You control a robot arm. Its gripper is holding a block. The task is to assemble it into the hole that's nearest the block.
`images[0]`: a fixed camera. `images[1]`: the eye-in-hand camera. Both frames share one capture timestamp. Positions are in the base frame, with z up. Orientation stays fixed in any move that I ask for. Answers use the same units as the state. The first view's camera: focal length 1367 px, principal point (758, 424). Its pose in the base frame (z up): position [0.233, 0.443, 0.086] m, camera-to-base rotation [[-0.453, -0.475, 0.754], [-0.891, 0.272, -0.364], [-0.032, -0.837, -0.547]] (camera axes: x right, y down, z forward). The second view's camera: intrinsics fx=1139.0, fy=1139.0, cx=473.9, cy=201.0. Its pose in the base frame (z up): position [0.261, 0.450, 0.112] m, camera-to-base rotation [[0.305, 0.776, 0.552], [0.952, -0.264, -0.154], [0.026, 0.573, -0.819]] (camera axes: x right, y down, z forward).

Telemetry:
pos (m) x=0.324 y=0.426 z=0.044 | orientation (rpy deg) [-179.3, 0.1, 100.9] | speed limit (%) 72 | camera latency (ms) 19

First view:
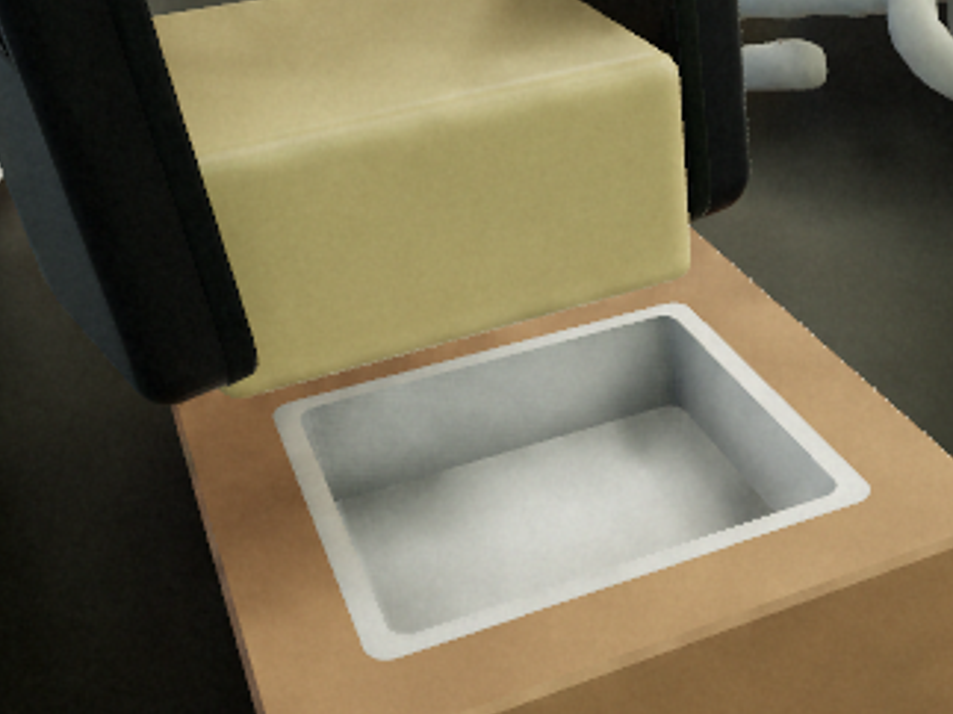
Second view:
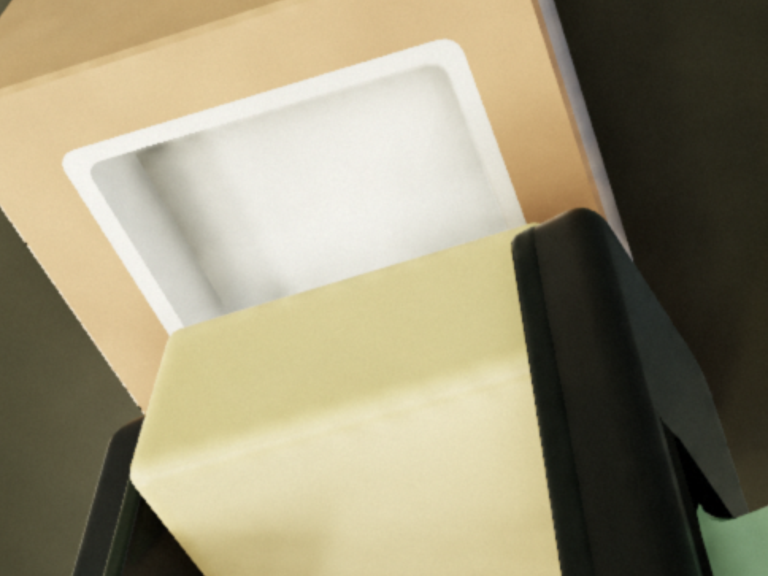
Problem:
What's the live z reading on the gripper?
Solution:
0.044
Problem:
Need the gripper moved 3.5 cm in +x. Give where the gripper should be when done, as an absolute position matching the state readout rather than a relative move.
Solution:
x=0.359 y=0.426 z=0.044
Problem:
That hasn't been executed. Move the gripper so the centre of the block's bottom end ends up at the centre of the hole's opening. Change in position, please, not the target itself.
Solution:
x=-0.007 y=-0.007 z=-0.015
